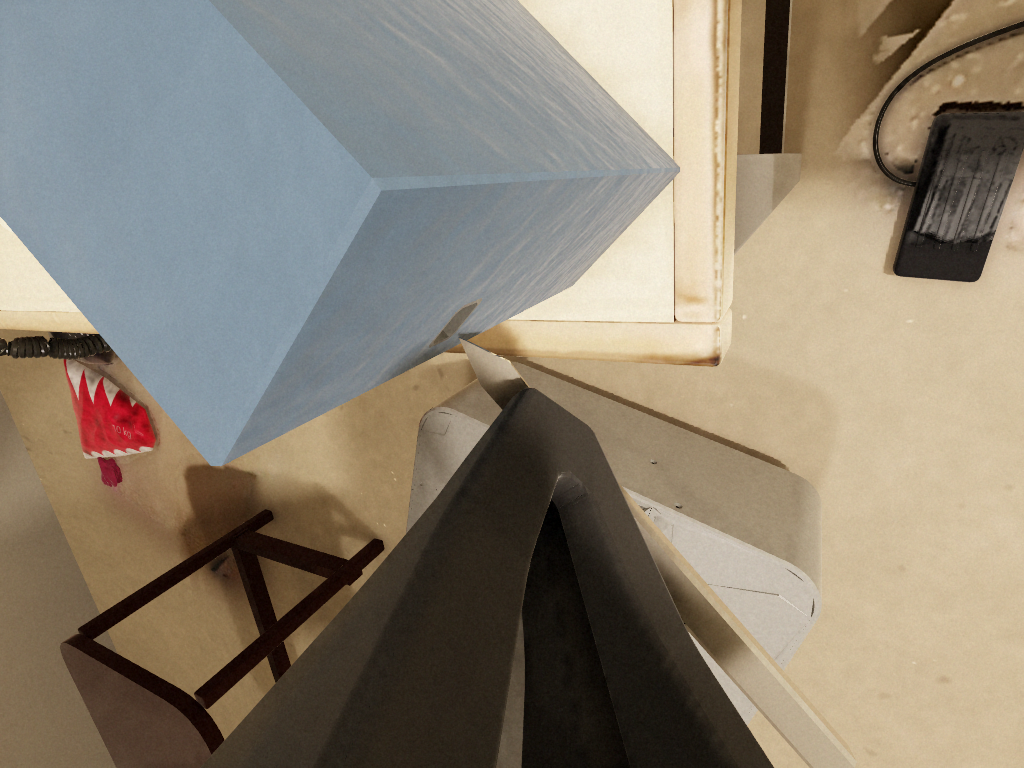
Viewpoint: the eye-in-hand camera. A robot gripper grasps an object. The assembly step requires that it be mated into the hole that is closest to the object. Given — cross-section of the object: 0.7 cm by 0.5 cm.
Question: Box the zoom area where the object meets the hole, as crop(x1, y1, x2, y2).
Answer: crop(400, 280, 540, 420)
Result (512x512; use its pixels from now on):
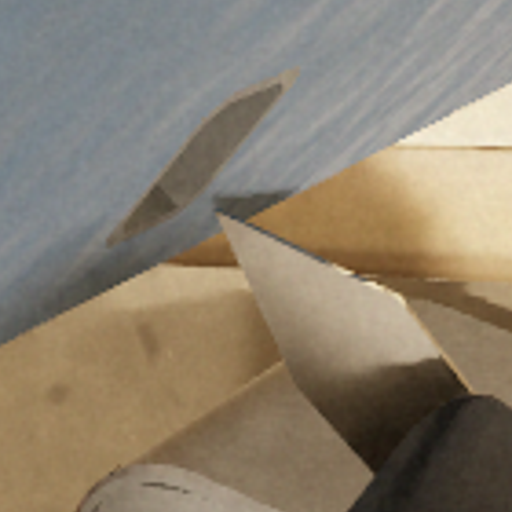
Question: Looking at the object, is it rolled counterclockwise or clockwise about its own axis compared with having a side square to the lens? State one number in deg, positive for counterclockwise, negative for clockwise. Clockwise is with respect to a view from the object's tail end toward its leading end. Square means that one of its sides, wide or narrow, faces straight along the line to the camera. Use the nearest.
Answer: 16
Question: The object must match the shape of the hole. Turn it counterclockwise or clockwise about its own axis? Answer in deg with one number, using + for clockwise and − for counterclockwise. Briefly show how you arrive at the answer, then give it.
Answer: Across its leading end, its midline runs from [209, 216] to [228, 199]
Matched to the hole, that would run from [210, 215] to [226, 200]
So it's rolled about 19° clockwise
Answer: -19
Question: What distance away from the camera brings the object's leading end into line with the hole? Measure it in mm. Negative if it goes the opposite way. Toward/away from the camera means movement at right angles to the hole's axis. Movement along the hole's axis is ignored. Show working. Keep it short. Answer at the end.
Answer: Leading end at [218, 207], hole at [202, 158]
Gap along the axis ≈ 1.0 mm
Pushed straight in, it lands at [202, 190]
Its miss has a component of 24.2 px away from the camera
Scale that way ≈ 5.15 px/mm
Offset = 24.2 / 5.15 = 4.7 mm
Answer: -4.7
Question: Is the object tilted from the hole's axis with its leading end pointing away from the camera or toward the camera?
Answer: Toward
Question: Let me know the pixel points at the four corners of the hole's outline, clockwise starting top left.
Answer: [216, 108], [294, 76], [191, 201], [110, 240]
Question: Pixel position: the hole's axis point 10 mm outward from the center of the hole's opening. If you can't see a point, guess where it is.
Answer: [368, 339]
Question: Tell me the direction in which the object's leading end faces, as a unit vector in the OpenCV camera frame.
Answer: [-0.66, -0.75, -0.10]
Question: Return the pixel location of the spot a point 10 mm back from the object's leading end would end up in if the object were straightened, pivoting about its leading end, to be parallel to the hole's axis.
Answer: [374, 380]
